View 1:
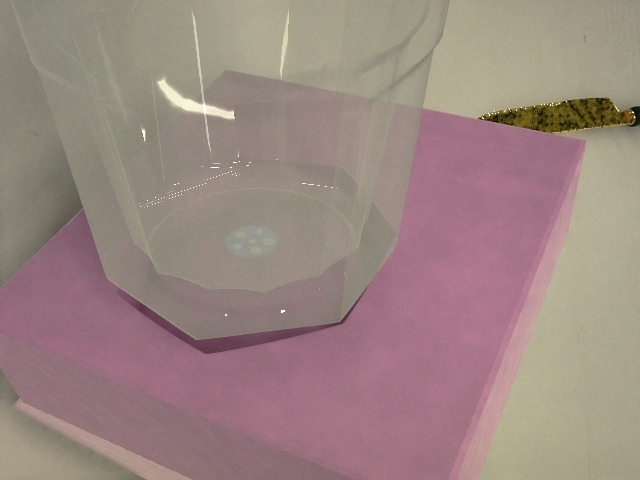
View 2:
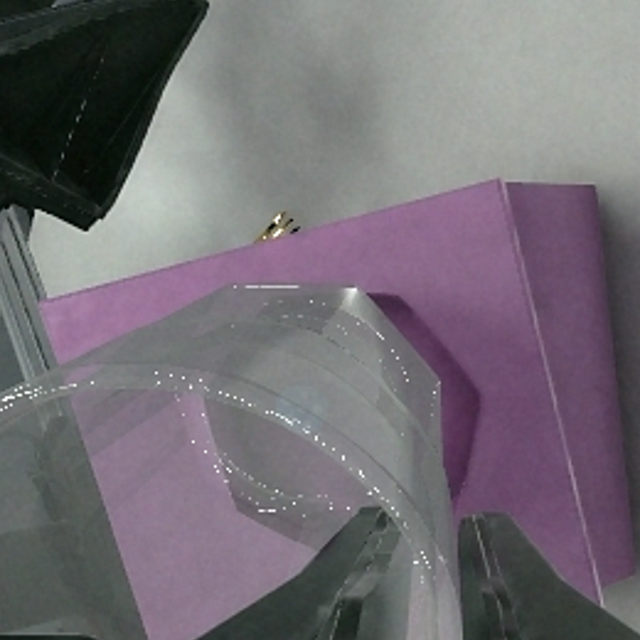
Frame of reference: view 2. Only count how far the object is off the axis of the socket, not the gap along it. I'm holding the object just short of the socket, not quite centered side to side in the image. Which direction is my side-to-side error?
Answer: Leftward.
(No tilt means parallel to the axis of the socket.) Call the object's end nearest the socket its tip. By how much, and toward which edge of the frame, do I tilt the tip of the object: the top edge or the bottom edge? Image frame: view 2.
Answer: 10° toward the bottom edge
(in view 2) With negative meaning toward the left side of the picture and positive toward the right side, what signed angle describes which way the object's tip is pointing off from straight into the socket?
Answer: -2°
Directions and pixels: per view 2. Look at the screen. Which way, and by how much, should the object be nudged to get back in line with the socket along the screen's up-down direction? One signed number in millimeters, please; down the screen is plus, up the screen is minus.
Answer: +6.3 mm
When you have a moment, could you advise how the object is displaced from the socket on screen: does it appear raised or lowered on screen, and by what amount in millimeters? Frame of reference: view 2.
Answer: Raised, 6.3 mm
